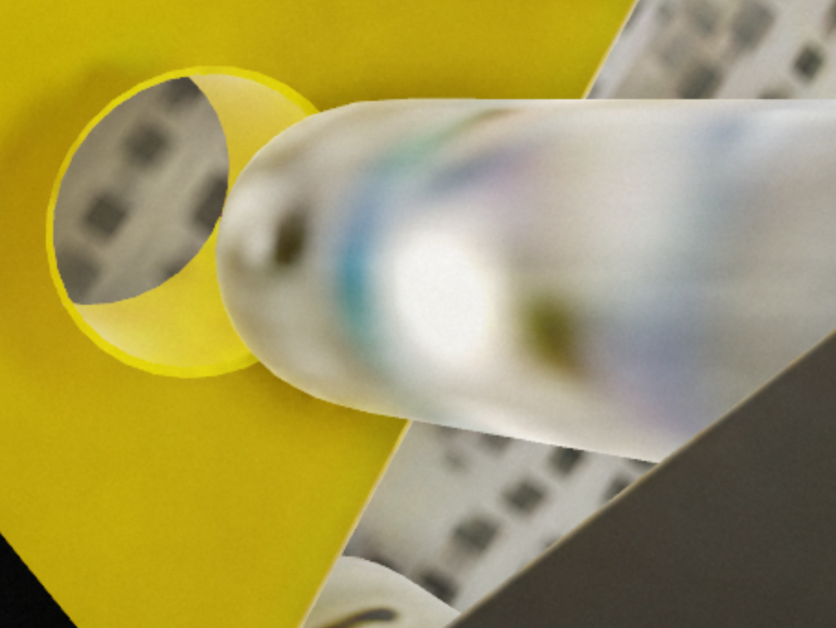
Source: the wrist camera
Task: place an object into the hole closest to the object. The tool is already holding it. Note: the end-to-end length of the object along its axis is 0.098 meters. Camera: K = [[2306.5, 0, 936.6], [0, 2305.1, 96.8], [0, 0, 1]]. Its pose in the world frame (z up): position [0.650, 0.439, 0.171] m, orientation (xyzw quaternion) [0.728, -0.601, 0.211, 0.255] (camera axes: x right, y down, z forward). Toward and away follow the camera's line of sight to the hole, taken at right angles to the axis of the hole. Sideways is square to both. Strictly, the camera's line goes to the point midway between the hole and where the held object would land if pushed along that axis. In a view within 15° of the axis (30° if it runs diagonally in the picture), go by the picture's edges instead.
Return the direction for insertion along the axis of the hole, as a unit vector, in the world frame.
[0.00, 0.00, -1.00]

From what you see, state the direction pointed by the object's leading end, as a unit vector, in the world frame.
[-0.14, 0.17, -0.98]

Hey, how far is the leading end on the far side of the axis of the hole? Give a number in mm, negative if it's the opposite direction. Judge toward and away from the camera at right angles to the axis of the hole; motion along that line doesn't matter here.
3

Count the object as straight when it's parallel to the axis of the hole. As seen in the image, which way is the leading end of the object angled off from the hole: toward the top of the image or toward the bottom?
bottom

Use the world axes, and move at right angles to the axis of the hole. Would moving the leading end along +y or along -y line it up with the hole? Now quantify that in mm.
+y, 3 mm

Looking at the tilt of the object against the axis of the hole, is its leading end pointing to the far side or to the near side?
Near side

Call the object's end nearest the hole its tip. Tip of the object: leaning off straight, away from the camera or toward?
Toward

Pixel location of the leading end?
x=312, y=248

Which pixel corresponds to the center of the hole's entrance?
x=207, y=222

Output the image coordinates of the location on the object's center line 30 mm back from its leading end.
x=702, y=282

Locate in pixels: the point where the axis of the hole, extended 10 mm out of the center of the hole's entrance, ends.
x=280, y=254

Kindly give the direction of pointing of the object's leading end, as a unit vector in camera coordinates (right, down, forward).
[-0.75, -0.01, 0.66]

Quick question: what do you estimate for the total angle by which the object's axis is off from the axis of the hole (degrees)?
12.4°
